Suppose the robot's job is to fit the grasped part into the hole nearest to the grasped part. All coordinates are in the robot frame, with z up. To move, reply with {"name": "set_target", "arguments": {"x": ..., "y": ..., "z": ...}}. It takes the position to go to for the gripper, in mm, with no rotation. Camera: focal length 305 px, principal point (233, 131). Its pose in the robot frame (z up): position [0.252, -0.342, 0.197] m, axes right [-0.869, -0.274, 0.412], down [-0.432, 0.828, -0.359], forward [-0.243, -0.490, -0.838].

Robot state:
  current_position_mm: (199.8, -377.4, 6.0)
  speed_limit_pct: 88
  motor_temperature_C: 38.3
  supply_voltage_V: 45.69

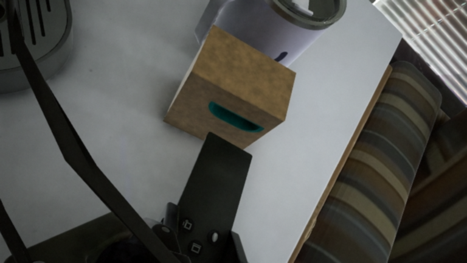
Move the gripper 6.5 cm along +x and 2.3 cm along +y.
{"name": "set_target", "arguments": {"x": 264.8, "y": -354.4, "z": 6.0}}
